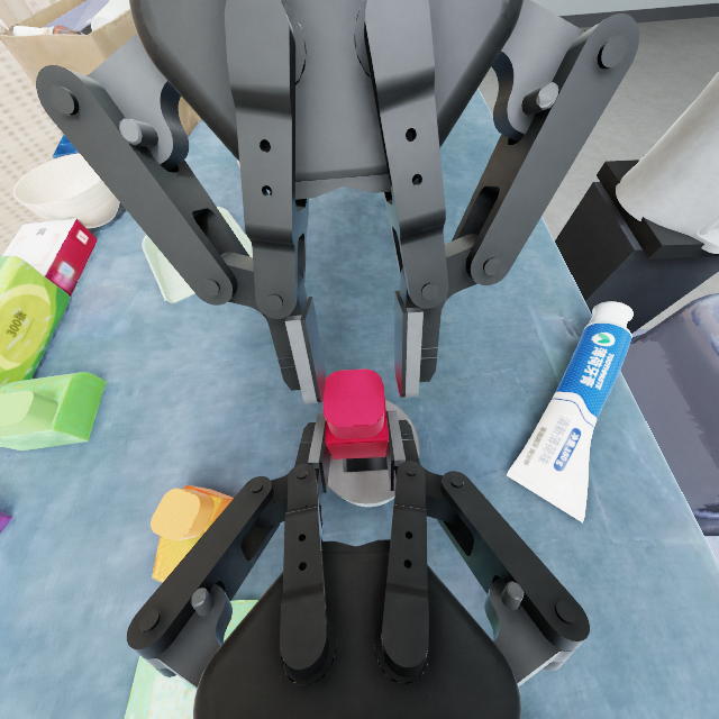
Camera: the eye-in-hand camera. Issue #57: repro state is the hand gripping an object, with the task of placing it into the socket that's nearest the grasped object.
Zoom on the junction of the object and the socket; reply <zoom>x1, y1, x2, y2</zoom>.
<zoom>290, 390, 420, 520</zoom>
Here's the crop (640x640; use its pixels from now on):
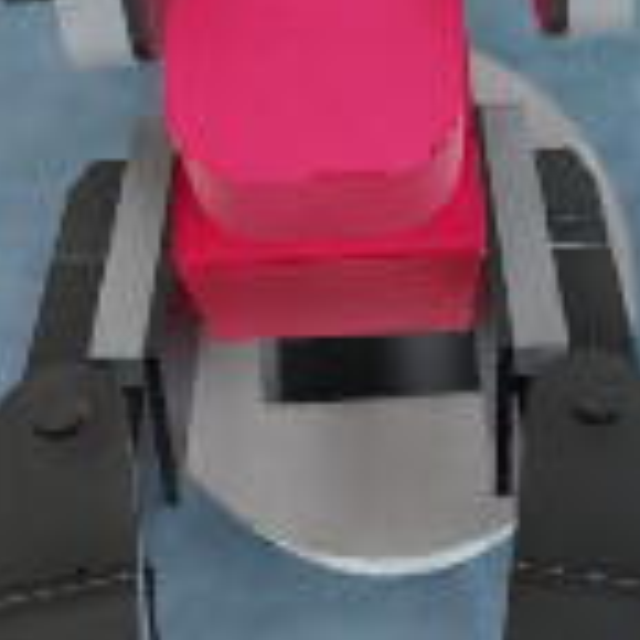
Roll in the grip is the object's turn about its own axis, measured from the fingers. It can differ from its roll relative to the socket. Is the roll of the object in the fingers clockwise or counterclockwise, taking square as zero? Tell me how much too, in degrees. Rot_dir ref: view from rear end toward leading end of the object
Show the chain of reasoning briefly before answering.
Across its leading end, its midline runs from (213, 216) to (460, 202)
Square in the fingers, that would run from (213, 213) to (461, 205)
So it's rolled about 1° counterclockwise
So: counterclockwise, 1 degree
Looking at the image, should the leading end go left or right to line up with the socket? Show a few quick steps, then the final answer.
Leading end at (337, 209), socket at (377, 273)
Gap along the axis ≈ 32.3 mm
Pushed straight in, it lands at (347, 265)
Its miss has a component of 29.4 px left
Scale that way ≈ 6.84 px/mm
Offset = 29.4 / 6.84 = 4.3 mm
So: right
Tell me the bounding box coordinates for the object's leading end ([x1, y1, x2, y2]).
[213, 85, 472, 344]
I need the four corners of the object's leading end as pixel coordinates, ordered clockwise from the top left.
(213, 98), (450, 85), (472, 329), (213, 344)
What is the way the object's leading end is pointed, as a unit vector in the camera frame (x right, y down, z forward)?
[0.04, 0.50, 0.87]
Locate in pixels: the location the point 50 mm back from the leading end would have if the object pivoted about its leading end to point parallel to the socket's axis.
(312, 77)
